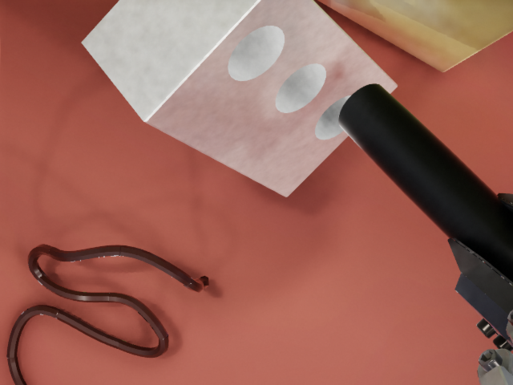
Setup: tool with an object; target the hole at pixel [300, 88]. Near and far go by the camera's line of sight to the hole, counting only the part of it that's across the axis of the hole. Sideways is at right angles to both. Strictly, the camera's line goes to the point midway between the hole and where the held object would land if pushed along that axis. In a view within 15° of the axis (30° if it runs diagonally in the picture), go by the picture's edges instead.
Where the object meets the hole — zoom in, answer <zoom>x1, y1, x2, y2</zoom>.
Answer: <zoom>203, 0, 513, 310</zoom>
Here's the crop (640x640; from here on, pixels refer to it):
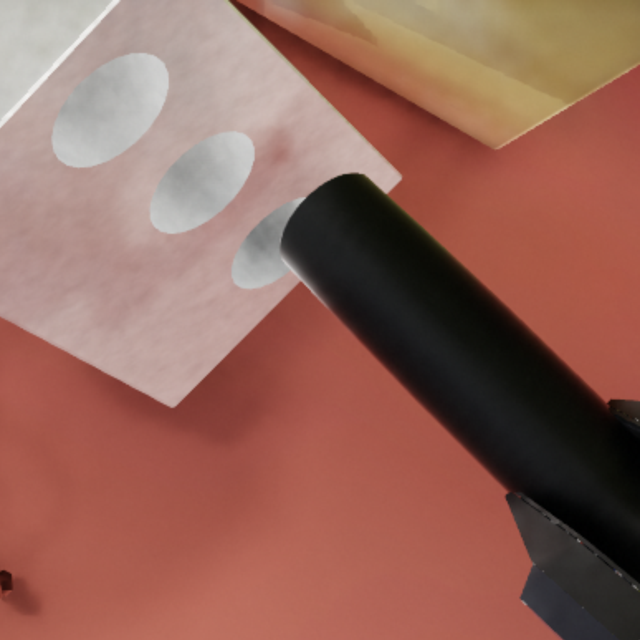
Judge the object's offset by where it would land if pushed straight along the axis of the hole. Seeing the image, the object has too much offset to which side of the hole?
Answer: The right
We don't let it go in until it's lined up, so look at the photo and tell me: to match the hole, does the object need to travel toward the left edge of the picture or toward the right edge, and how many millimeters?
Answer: Toward the left edge, 11 mm
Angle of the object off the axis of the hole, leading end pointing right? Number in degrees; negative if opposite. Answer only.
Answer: -1.4
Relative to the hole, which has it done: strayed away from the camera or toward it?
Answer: away
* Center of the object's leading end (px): (323, 217)
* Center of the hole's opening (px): (202, 183)
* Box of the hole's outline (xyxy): [149, 131, 254, 233]
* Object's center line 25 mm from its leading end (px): (422, 314)
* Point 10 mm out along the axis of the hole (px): (237, 221)
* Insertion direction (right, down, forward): [-0.56, -0.68, 0.48]
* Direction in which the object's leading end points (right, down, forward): [-0.58, -0.66, 0.47]
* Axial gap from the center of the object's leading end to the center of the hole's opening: 17 mm
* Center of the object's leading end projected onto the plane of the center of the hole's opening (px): (261, 153)
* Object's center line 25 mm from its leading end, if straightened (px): (419, 316)
